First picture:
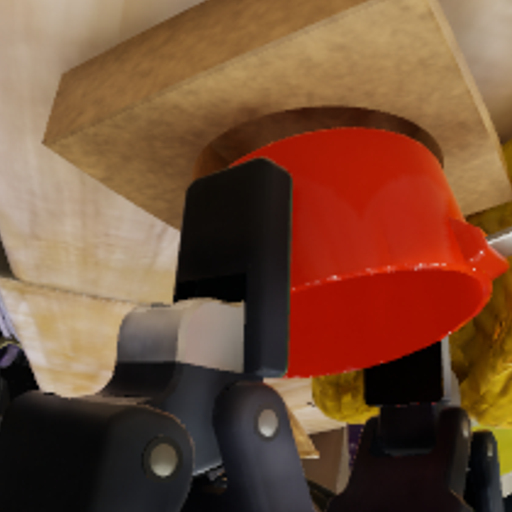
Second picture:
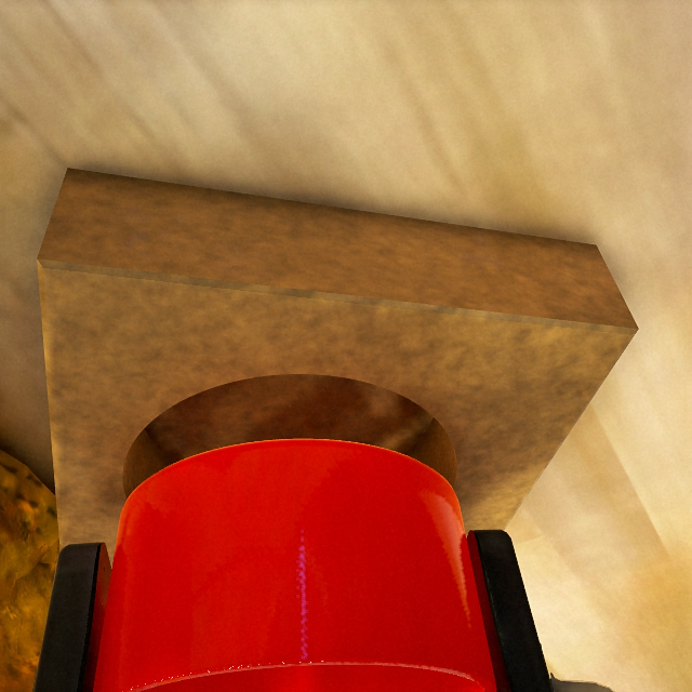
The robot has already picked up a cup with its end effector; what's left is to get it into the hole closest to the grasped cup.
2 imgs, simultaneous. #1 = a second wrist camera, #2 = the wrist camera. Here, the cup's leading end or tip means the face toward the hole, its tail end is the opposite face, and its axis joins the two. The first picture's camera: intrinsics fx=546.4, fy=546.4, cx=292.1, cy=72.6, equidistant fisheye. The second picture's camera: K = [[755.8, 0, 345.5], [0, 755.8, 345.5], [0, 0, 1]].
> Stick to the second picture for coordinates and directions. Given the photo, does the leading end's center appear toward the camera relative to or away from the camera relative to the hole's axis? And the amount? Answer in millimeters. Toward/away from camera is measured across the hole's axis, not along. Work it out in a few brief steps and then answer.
The second picture: leading end at (292, 515), hole at (293, 486)
The first picture: leading end at (320, 207), hole at (318, 184)
Let g be the gap along the axis, d the offset away from the second picture's camera, and s the offset to the right in the second picture
s ≈ -0.3 mm
In the second picture it looks 5.1 mm out along the axis: 0.82 g + 0.57 d = 5.1
In the first picture it looks 5.6 mm out along the axis: 0.87 g - 0.29 d - 0.4 s = 5.6
Solving: g = 6.3 mm, d = -0.1 mm
Answer: 0.1 mm toward

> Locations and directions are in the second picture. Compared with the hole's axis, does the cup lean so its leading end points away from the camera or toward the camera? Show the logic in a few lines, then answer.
If it were straight, the cup would be seen about 58° from end-on
It's seen about 66° from end-on
Its tail end leans 66 - 58 = 8° away from the camera, so its leading end points toward the camera
Answer: Toward

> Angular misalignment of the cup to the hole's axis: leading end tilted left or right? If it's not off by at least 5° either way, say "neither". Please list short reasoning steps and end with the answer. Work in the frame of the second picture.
Leading end at (292, 515)
20 mm back along its center line: (295, 627)
If it were straight, that would be at (295, 620)
The difference has a component of 0.8 px left
At about 6.07 px/mm, that's 0.8 / 6.07 = 0.1 mm
Its tail end leans asin(0.1 / 20) = 0° that way
Answer: neither

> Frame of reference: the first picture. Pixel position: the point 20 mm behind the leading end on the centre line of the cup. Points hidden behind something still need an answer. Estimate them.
(337, 281)

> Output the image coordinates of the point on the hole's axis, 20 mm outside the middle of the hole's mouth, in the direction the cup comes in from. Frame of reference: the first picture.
(324, 259)

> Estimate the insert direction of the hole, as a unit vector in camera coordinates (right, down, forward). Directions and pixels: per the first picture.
[-0.04, -0.75, 0.66]

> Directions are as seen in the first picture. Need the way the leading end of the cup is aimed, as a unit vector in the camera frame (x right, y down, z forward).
[-0.16, -0.67, 0.72]

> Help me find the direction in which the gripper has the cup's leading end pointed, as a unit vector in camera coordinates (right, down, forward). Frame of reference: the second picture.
[-0.07, -0.81, 0.59]

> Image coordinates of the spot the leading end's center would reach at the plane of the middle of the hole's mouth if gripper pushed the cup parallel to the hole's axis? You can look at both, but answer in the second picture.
(291, 486)

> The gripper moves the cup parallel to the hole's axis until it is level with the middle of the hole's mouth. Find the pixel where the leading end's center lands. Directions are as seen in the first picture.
(319, 184)
